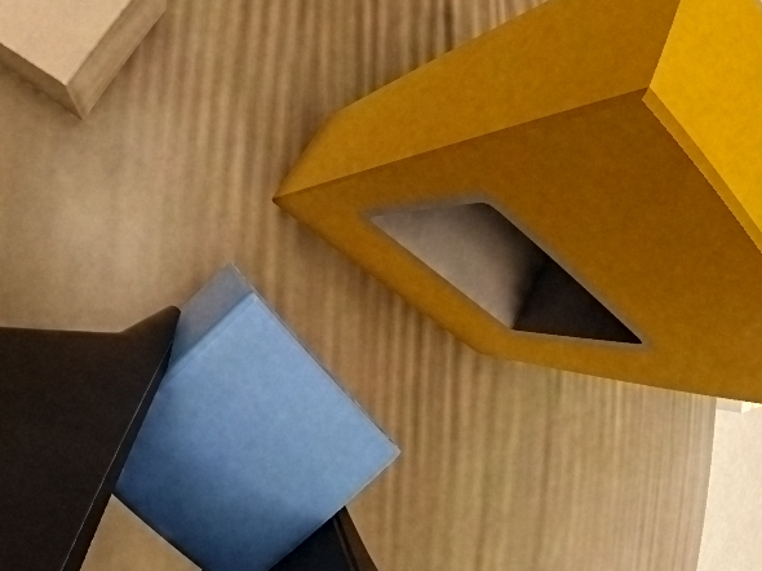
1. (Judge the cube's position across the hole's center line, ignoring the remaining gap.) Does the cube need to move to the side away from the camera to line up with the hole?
Yes
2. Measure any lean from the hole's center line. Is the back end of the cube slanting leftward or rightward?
It slants leftward.
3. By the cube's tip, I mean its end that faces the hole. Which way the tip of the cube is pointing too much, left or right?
It points too much to the right.
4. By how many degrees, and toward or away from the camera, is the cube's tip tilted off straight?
3 degrees, toward the camera.
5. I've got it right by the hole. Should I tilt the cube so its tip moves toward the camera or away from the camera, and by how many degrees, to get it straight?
Tip away from the camera, 3°
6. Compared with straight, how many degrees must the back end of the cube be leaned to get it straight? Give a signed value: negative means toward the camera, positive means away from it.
-3°
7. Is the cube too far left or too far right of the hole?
left
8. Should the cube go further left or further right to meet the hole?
right
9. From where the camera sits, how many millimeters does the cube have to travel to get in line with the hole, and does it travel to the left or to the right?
19.2 mm, to the right
